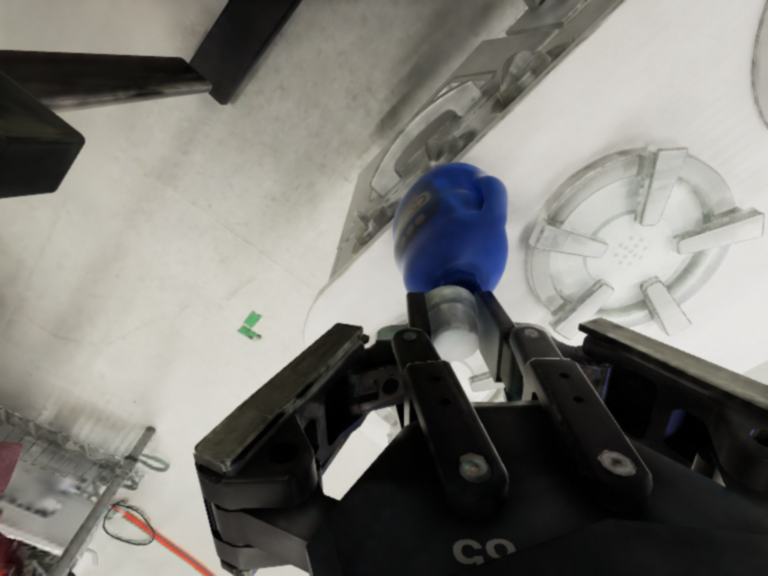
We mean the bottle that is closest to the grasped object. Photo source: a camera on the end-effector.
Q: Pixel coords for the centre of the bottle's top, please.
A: (460, 296)

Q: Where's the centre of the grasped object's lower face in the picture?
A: (447, 307)

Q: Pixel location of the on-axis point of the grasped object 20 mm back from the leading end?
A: (454, 339)

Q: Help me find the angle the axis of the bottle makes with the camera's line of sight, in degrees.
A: 33°

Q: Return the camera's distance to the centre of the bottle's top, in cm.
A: 17.7 cm

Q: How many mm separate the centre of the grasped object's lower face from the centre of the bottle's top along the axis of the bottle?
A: 2.4 mm

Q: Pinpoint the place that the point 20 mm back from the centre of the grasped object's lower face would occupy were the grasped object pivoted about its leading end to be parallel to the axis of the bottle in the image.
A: (452, 334)

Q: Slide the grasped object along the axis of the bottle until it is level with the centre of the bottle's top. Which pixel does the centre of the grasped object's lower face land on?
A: (446, 304)

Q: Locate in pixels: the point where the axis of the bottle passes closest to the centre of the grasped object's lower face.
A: (461, 299)

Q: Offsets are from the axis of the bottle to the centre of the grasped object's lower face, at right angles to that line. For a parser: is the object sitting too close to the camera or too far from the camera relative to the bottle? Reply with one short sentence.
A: It is too far from the camera.

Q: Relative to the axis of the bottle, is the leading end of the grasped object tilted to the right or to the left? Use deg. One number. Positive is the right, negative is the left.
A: 0

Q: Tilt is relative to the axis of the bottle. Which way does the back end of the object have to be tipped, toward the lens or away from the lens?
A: Toward the lens

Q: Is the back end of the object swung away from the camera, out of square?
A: Yes
